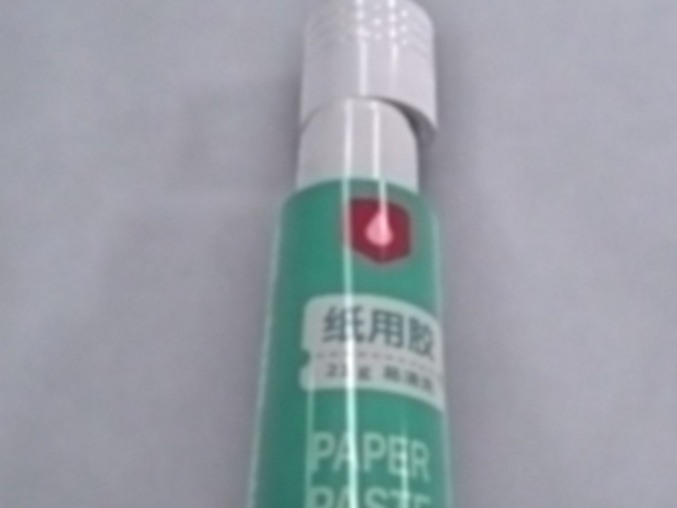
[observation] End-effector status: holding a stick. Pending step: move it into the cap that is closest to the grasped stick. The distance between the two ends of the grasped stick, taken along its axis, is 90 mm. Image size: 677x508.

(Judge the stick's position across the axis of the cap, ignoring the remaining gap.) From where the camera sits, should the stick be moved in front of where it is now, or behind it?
behind

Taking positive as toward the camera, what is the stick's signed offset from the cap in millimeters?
+9.0 mm

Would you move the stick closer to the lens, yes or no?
No

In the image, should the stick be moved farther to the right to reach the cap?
Yes

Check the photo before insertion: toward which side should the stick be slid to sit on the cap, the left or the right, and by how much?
The right, 1.7 mm

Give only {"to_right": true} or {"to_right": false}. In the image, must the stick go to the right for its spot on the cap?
{"to_right": true}

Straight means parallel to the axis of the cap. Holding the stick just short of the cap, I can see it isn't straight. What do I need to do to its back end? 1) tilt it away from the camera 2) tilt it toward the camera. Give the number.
1

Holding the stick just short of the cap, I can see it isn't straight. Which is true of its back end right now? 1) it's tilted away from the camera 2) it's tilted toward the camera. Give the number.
2

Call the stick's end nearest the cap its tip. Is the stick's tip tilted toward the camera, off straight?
No.
